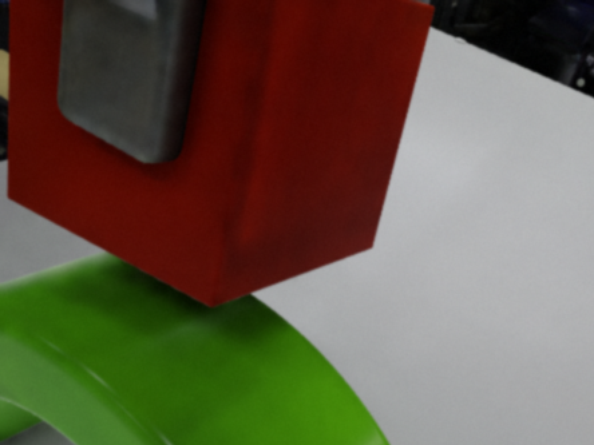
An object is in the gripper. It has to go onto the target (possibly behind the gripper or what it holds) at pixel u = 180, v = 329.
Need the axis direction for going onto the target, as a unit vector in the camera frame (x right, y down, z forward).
[-0.30, 0.78, 0.55]
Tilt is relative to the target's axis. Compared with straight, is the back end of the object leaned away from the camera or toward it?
Away from the camera
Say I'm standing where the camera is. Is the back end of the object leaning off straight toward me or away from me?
Away
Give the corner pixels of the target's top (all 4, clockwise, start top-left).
(34, 336), (214, 264), (301, 324), (135, 417)
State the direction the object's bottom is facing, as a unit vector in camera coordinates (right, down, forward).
[-0.26, 0.87, 0.42]
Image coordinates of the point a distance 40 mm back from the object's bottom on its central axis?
(234, 20)
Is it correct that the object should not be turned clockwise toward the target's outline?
No
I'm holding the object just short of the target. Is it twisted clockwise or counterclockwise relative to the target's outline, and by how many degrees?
Counterclockwise, 2 degrees.
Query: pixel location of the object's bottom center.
(206, 226)
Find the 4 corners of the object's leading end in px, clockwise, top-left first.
(4, 198), (202, 171), (373, 249), (211, 309)
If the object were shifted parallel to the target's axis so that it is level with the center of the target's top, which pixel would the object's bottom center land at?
(200, 263)
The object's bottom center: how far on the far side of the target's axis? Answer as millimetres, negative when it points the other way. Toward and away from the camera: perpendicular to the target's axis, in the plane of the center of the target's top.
23
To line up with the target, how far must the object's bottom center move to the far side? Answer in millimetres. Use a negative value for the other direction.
-23
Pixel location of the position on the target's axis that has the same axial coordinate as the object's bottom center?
(186, 289)
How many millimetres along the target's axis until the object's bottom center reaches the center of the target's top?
9 mm
